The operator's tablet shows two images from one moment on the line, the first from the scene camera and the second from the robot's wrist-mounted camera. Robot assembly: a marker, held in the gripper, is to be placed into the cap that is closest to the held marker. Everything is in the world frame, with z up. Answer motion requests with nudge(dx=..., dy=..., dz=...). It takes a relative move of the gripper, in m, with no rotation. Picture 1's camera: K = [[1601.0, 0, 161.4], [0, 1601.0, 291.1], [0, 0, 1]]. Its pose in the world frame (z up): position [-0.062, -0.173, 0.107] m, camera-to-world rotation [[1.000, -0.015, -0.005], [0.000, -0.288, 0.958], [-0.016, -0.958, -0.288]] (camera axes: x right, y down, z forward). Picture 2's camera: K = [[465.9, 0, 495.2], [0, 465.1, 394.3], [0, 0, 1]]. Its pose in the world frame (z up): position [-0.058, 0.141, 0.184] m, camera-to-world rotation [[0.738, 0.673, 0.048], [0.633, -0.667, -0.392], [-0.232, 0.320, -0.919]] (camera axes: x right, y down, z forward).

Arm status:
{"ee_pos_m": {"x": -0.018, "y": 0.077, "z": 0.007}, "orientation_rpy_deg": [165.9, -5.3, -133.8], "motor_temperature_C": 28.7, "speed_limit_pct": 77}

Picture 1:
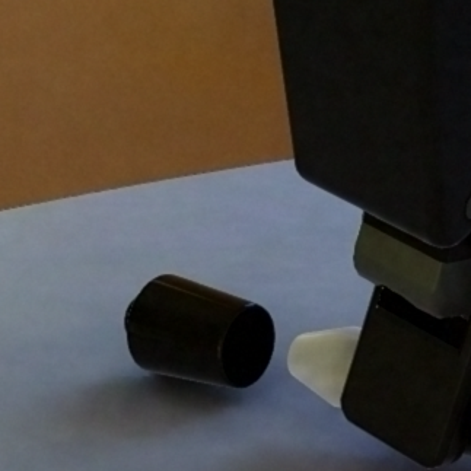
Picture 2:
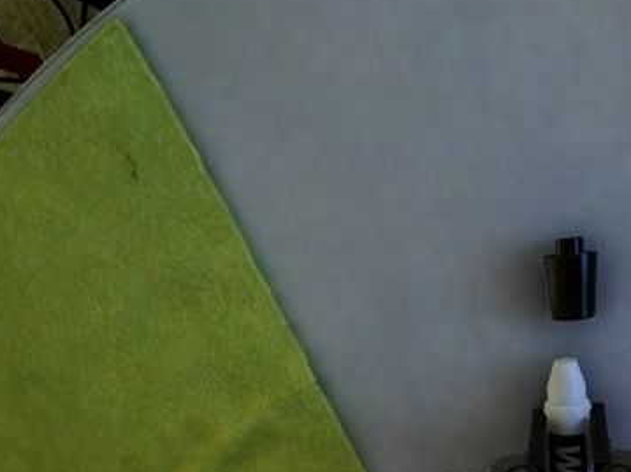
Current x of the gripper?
-0.018
